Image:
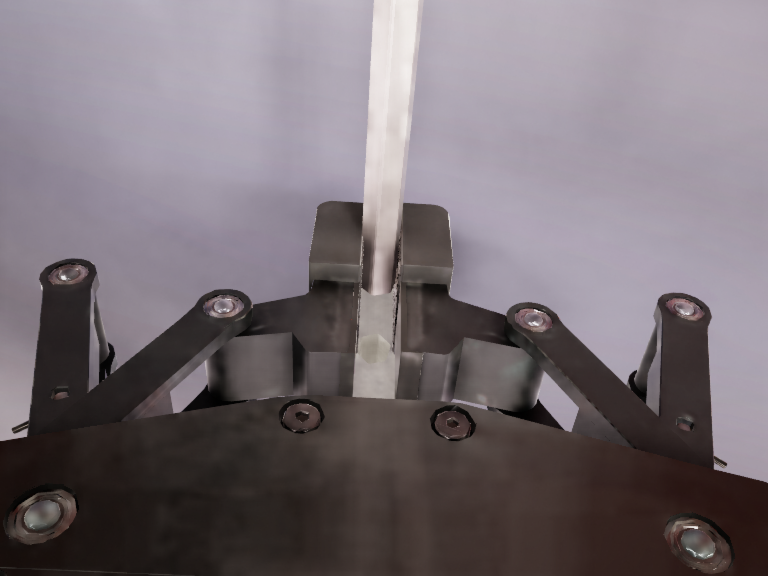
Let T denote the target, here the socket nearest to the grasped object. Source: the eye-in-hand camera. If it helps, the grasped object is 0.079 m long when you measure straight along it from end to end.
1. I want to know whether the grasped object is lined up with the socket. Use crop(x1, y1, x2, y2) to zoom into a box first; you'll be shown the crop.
crop(220, 150, 530, 460)
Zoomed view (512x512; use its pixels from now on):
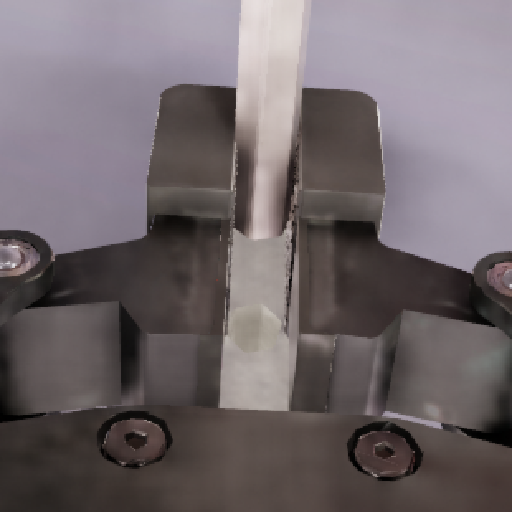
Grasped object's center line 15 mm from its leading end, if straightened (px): (266, 139)
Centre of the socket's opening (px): (253, 328)
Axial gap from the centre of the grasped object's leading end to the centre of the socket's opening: 0.034 m
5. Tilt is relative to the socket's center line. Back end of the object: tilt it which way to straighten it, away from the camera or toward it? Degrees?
Toward the camera, 15.9°
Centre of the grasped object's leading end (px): (259, 222)
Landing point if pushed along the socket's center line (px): (249, 356)
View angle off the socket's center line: 24.7 degrees
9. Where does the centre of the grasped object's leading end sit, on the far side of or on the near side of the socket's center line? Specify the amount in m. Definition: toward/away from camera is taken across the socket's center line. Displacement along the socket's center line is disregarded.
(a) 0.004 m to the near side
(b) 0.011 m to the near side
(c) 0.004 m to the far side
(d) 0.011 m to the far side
a
